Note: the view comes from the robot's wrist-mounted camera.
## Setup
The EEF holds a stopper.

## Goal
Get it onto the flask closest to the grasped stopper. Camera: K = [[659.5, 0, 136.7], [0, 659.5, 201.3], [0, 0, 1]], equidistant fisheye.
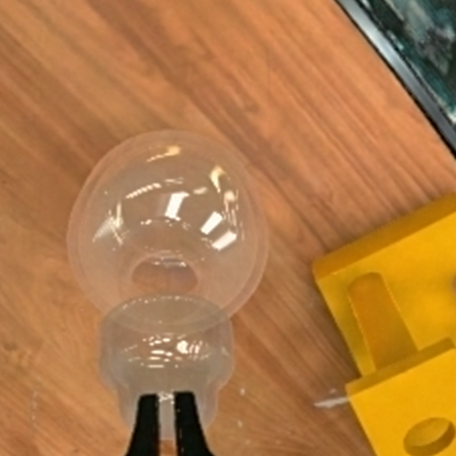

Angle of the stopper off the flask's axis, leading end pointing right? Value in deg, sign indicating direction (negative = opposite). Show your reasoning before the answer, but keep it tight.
Leading end at (165, 331)
30 mm back along its center line: (169, 424)
If it were straight, that would be at (159, 396)
The difference has a component of 12.3 px right
At about 3.89 px/mm, that's 12.3 / 3.89 = 3.2 mm
Its tail end leans asin(3.2 / 30) = 6° that way, so its leading end points left
=> -6
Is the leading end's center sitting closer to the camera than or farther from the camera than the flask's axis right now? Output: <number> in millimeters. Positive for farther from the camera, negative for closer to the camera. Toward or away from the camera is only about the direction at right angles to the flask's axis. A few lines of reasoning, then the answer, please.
Leading end at (165, 331), flask at (163, 288)
Gap along the axis ≈ 26.4 mm
Pushed straight on, it lands at (168, 287)
Its miss has a component of 1.4 px closer to the camera
Scale that way ≈ 2.67 px/mm
Offset = 1.4 / 2.67 = 0.5 mm
=> -0.5
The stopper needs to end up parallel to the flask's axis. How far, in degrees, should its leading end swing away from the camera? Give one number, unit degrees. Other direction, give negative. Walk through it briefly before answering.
Leading end at (165, 331)
30 mm back along its center line: (169, 424)
If it were straight, that would be at (159, 396)
The difference has a component of 32.3 px farther from the camera
At about 2.92 px/mm, that's 32.3 / 2.92 = 11.1 mm
Its tail end leans asin(11.1 / 30) = 22° that way, so its leading end points closer to the camera
=> 22
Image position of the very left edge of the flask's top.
(118, 284)
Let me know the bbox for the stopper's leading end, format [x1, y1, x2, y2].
[97, 290, 231, 366]
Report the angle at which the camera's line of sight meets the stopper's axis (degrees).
55°
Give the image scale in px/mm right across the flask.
3.1
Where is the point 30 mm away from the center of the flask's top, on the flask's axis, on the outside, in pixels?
(159, 339)
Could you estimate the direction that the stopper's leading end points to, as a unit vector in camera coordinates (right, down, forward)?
[-0.01, -0.70, 0.72]
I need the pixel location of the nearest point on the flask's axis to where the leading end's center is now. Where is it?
(159, 332)
